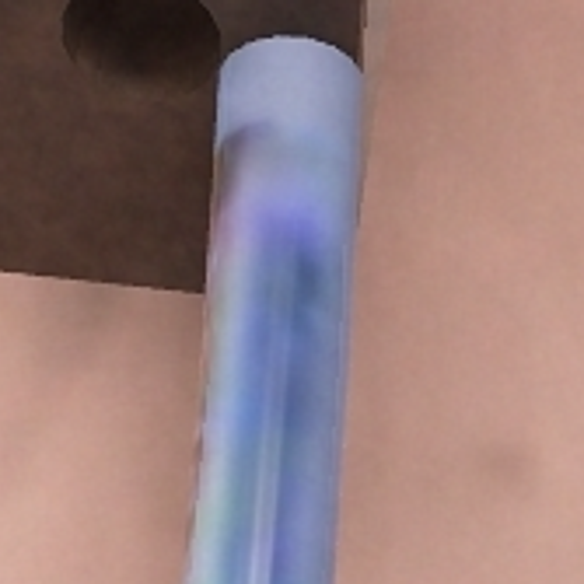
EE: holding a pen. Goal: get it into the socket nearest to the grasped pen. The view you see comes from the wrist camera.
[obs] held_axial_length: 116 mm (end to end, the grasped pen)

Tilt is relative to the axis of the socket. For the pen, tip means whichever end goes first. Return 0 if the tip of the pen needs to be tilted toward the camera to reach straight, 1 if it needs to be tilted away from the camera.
1
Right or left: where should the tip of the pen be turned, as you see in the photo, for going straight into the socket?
right
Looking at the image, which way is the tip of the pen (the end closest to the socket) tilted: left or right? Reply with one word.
left
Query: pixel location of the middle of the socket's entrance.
x=141, y=38
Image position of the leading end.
x=291, y=81
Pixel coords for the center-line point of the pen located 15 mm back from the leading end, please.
x=277, y=330
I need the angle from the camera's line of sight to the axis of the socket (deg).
41.2
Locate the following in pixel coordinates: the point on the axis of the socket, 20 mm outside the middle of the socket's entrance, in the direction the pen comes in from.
x=80, y=312
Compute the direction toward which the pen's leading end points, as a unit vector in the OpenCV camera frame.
[0.04, -0.94, 0.35]
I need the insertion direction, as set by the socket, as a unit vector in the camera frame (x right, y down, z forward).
[0.11, -0.83, 0.55]
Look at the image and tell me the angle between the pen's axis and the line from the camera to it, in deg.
54.3
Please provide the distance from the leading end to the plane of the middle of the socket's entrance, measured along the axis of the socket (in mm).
1.2
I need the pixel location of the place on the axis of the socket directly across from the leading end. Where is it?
x=137, y=54
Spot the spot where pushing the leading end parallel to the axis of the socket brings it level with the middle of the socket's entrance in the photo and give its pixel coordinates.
x=293, y=65
